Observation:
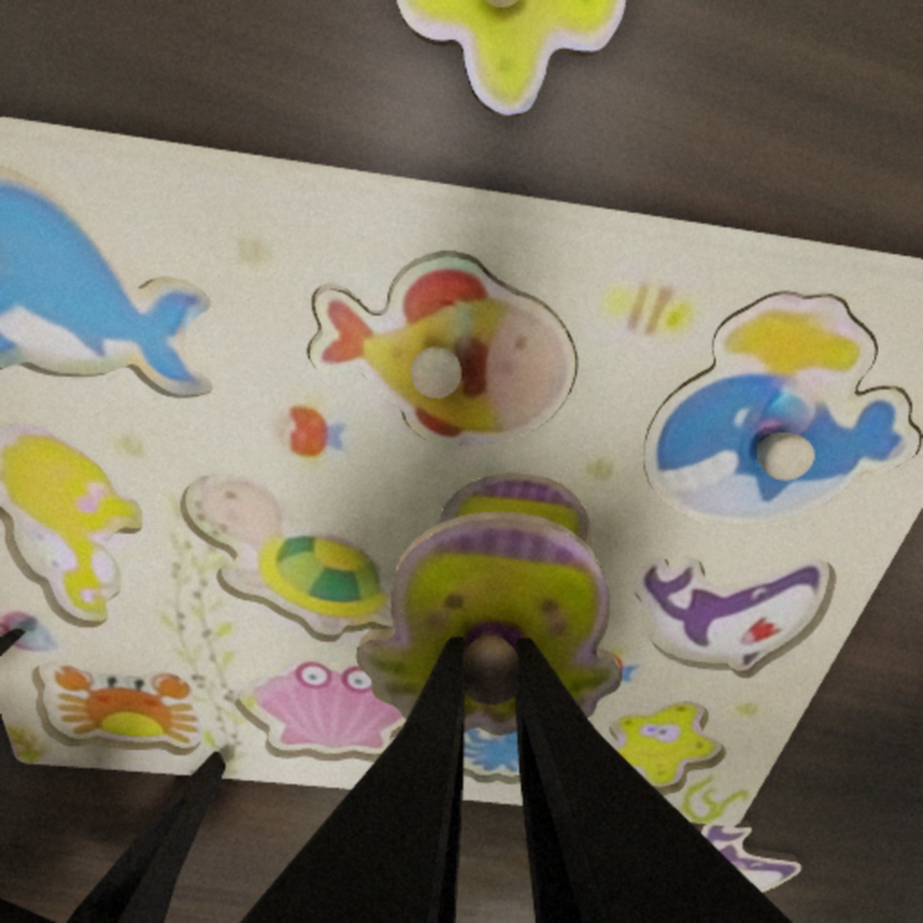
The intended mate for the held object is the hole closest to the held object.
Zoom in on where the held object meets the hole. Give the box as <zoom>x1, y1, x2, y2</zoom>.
<zoom>170, 240, 690, 760</zoom>
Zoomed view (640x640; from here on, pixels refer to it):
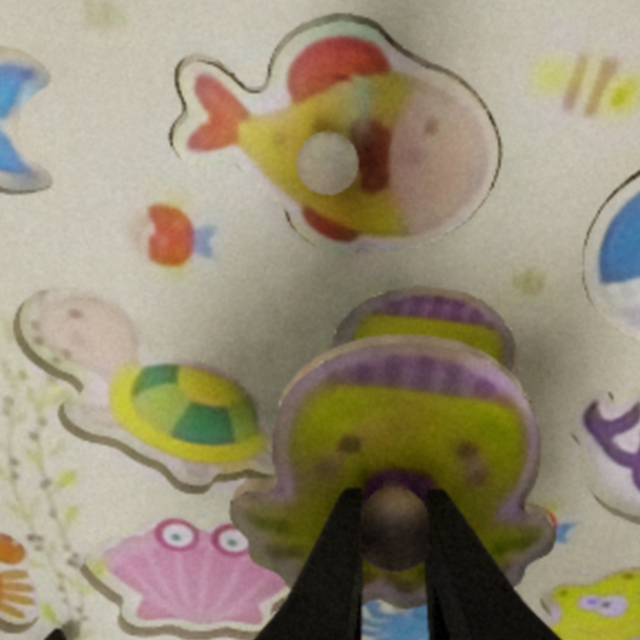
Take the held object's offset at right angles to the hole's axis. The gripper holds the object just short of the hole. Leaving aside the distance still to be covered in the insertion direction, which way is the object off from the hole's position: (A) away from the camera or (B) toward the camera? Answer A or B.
B
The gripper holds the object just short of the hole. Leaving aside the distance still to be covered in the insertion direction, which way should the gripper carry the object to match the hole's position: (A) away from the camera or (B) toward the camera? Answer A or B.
A
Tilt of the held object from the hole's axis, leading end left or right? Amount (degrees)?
right, 1°
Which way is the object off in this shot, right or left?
It's off to the left.
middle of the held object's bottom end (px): (397, 484)
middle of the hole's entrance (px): (417, 394)
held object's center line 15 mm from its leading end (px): (401, 546)
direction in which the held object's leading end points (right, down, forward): [0.02, -0.33, 0.94]
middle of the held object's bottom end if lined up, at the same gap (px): (440, 538)
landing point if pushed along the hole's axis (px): (385, 350)
